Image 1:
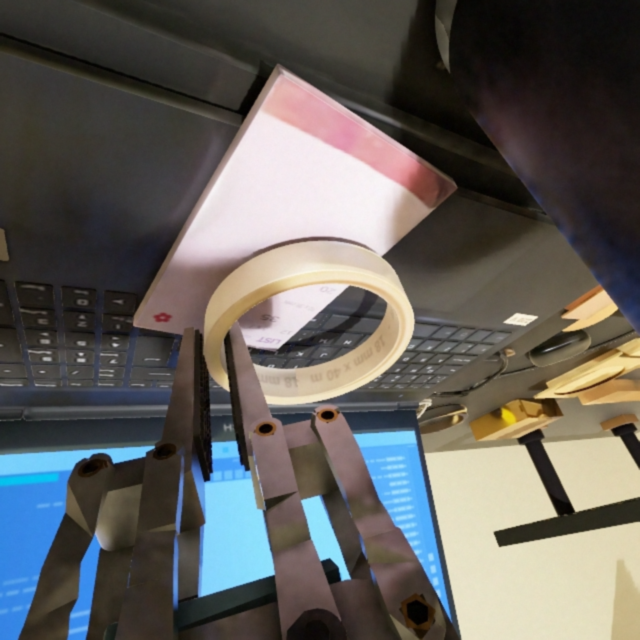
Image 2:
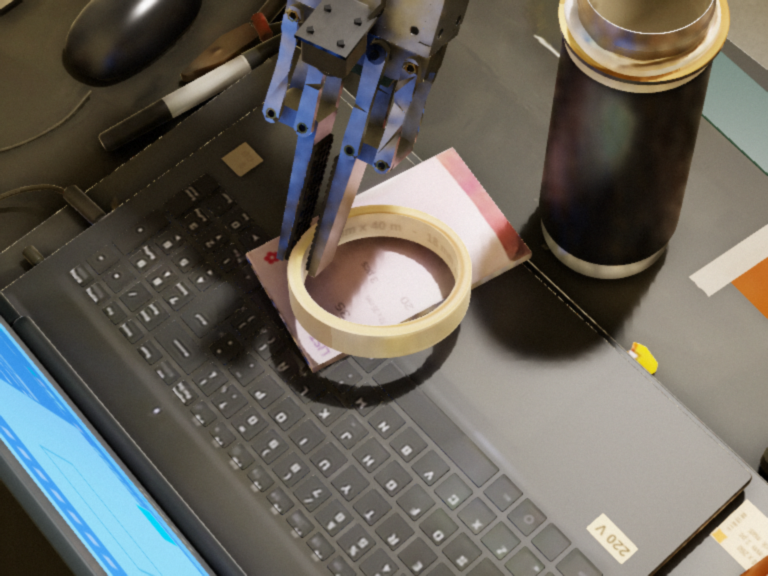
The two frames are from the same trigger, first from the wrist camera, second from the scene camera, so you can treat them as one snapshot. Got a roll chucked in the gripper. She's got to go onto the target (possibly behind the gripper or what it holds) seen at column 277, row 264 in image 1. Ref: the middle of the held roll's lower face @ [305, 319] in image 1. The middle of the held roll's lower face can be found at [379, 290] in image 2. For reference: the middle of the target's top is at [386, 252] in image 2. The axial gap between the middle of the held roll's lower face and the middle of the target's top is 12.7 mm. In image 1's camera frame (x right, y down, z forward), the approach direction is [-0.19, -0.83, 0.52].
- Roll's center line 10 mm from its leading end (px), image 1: [308, 334]
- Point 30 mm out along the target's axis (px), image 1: [287, 320]
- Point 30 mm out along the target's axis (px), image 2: [383, 225]
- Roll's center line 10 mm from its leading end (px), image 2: [379, 278]
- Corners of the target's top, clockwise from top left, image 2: [241, 252], [454, 145], [532, 253], [312, 370]
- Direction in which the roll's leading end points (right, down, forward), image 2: [0.01, 0.63, 0.78]
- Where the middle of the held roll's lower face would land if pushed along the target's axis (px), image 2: [381, 301]
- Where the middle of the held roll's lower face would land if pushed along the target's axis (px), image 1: [301, 298]

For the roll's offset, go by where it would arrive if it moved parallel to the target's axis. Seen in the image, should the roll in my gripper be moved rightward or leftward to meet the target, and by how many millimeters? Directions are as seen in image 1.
Leftward, 7.8 mm

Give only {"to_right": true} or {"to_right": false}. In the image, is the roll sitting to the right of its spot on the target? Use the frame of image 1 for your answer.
{"to_right": true}

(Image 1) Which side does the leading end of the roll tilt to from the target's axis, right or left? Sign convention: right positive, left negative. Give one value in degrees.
1

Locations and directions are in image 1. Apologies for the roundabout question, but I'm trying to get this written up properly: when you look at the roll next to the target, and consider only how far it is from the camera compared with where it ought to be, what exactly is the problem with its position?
It's too far from the camera

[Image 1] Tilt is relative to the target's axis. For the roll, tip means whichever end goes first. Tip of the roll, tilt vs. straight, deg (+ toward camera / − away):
-11°

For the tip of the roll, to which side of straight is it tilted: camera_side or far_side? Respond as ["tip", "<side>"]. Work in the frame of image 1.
["tip", "far_side"]
